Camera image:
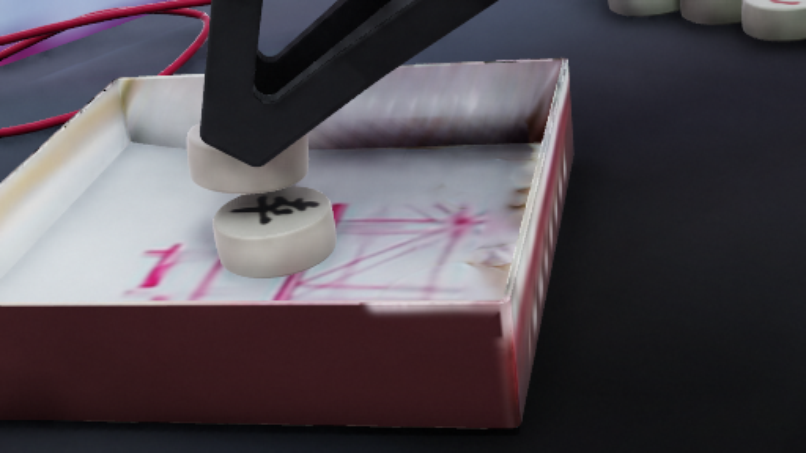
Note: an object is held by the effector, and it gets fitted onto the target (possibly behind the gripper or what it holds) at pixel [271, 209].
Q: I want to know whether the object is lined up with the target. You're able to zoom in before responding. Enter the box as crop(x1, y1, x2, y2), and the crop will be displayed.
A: crop(140, 50, 420, 330)
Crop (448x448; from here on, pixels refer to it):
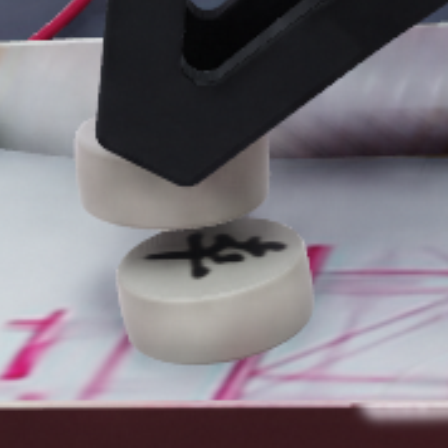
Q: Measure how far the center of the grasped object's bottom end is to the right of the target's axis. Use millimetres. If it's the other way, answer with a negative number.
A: -3
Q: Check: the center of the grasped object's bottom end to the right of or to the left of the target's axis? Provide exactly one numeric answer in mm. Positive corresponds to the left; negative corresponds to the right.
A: 3
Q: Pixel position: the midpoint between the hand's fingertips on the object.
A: [146, 132]
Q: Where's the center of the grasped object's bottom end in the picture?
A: [175, 198]
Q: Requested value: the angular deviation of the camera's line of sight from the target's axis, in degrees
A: 66°
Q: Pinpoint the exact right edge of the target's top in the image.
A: [304, 238]
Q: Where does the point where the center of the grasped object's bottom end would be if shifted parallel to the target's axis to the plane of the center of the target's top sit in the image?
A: [182, 236]
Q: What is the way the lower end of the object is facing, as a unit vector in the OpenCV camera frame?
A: [0.01, 0.92, 0.38]
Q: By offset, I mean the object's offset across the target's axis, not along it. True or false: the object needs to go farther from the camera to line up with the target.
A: False
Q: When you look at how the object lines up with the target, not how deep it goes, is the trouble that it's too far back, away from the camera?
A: Yes
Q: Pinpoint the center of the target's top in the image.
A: [209, 254]
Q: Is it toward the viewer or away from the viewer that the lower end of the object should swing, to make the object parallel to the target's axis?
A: Away
